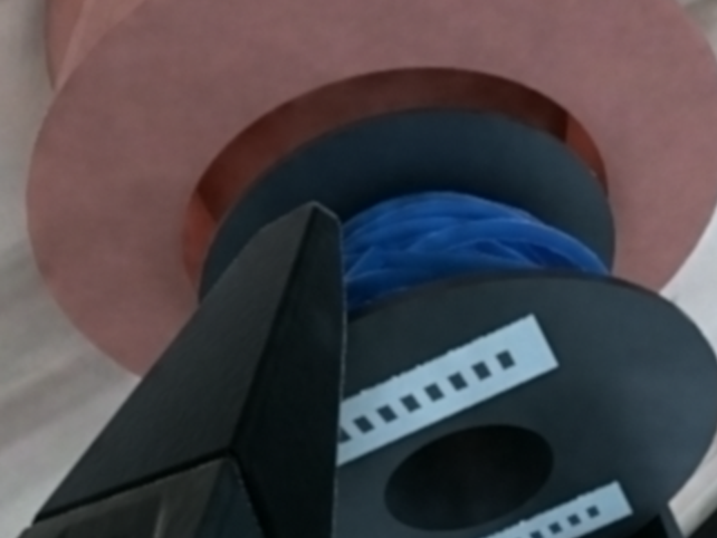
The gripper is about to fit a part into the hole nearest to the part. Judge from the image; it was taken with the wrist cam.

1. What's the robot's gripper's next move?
Tilt the part's tail end 3° to the left and 7° away from the viewer, pivoting on its leading end. Move the part 0.5 cm toward the viewer. Then push it straight in.

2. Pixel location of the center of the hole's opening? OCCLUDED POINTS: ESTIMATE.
(403, 244)

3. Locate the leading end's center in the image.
(415, 287)

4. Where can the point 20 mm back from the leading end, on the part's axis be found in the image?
(441, 380)

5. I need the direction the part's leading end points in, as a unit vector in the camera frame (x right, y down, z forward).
[-0.21, -0.55, 0.81]

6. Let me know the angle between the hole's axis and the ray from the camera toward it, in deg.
48

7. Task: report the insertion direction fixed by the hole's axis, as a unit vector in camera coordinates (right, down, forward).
[-0.17, -0.65, 0.74]

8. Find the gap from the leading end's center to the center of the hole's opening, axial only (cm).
0.5

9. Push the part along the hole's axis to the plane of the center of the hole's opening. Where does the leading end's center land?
(410, 264)
